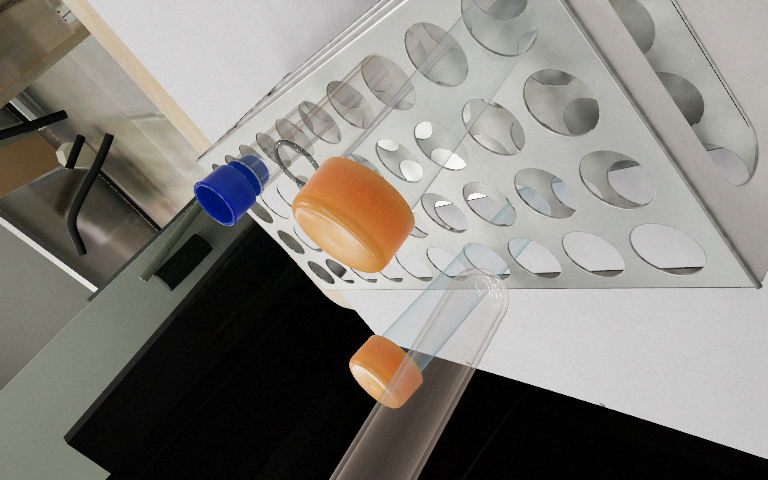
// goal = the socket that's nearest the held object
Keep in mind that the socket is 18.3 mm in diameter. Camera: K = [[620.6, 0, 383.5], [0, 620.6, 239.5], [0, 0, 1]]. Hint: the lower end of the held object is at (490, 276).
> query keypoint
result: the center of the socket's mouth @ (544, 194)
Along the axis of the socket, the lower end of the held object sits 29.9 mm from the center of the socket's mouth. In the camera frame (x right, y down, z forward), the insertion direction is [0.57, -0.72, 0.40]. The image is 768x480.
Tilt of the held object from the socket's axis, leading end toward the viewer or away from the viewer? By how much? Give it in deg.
8 deg away
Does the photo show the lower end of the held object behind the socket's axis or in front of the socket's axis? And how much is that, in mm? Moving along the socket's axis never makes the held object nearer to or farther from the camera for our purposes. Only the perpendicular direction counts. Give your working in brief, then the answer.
Leading end at (490, 276), socket at (544, 194)
Gap along the axis ≈ 29.9 mm
Pushed straight in, it lands at (546, 193)
Its miss has a component of 1.5 px toward the viewer
Scale that way ≈ 2.21 px/mm
Offset = 1.5 / 2.21 = 0.7 mm
=> 0.7 mm in front
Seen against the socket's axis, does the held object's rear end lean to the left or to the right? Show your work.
Leading end at (490, 276)
50 mm back along its center line: (389, 451)
If it were straight, that would be at (374, 449)
The difference has a component of 13.6 px to the right
At about 4.83 px/mm, that's 13.6 / 4.83 = 2.8 mm
Its rear end leans asin(2.8 / 50) = 3° that way, so its leading end points to the left
=> right
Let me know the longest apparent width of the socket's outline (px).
69
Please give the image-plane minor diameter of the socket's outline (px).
40
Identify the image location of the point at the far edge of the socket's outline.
(534, 210)
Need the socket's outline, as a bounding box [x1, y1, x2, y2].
[514, 168, 577, 218]
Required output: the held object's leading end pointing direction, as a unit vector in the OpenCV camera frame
[0.50, -0.69, 0.52]
